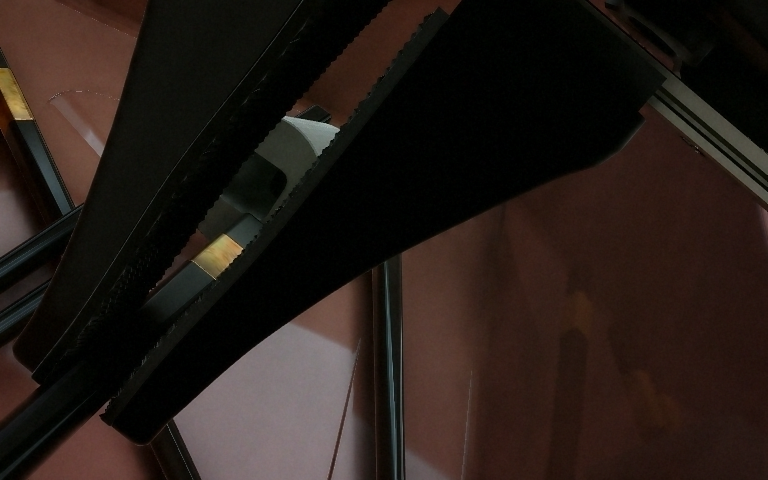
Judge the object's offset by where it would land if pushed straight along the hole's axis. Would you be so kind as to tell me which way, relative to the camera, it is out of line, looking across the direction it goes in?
Away from the camera
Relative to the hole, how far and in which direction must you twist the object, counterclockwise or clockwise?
Twist it 6.3° counterclockwise.
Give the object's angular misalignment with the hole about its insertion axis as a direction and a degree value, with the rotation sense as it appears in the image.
clockwise 6.3 deg
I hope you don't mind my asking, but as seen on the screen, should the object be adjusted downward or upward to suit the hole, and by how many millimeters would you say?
Upward, 9.3 mm
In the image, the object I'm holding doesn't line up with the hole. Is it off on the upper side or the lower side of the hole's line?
lower
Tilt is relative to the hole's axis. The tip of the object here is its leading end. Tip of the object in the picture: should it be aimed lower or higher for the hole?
lower
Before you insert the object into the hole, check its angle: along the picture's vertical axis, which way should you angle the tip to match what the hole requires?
Down
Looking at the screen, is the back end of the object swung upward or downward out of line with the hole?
downward
